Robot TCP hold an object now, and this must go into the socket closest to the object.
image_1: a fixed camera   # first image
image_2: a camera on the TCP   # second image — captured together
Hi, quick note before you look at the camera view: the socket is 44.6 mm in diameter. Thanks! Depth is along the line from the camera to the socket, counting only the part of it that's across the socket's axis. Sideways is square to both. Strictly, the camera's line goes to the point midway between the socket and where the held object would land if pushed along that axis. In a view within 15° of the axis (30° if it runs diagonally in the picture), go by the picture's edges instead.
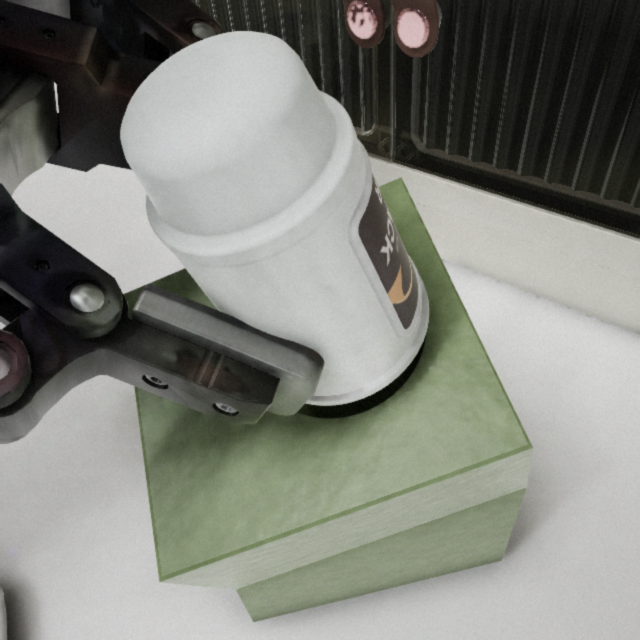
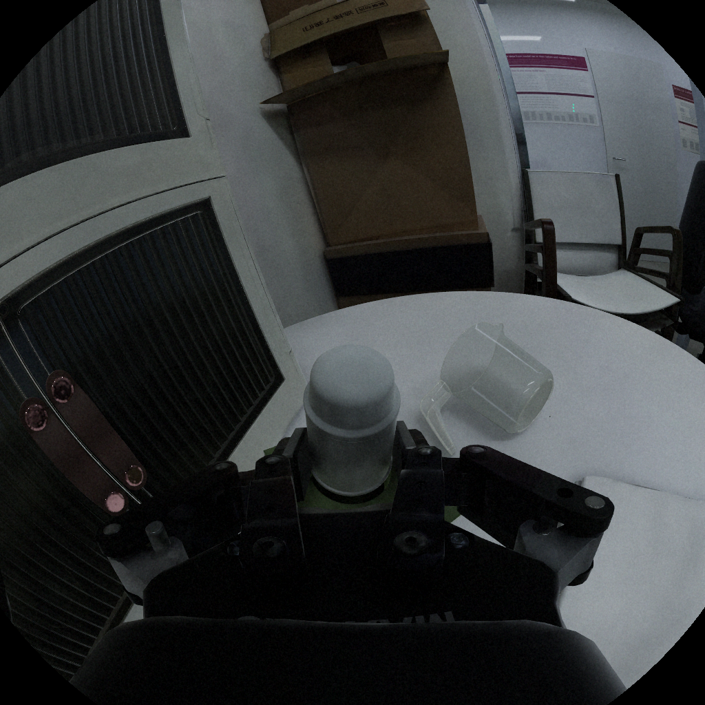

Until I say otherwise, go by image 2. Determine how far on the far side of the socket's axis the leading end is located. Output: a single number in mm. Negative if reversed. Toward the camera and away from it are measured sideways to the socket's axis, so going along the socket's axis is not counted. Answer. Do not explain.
+2
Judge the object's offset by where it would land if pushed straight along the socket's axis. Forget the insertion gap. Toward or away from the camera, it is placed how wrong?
Too far away from the camera
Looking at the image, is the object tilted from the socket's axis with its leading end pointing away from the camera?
Yes
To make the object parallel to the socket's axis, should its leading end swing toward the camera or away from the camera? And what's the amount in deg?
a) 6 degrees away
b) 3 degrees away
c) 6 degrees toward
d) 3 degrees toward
c
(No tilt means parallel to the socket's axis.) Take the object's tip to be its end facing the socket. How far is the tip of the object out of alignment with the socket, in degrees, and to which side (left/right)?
3 degrees, right
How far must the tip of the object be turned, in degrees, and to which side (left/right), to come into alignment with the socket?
3 degrees, left
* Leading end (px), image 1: [339, 322]
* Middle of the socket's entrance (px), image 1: [336, 331]
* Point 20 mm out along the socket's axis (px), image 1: [313, 293]
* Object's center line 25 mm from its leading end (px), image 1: [301, 262]
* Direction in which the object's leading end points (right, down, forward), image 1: [0.34, 0.50, 0.80]
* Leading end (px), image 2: [350, 458]
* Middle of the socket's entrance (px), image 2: [350, 466]
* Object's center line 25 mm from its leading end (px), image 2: [351, 434]
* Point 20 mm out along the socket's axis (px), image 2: [353, 446]
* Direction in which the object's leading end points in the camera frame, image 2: [-0.03, 0.73, 0.69]
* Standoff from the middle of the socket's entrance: 5 mm
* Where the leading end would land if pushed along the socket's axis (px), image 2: [349, 463]
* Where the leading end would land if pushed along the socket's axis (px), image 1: [344, 331]
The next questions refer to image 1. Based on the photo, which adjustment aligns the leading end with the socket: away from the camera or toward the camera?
Away
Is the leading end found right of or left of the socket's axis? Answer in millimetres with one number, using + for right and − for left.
+2
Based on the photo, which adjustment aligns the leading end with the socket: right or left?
Left
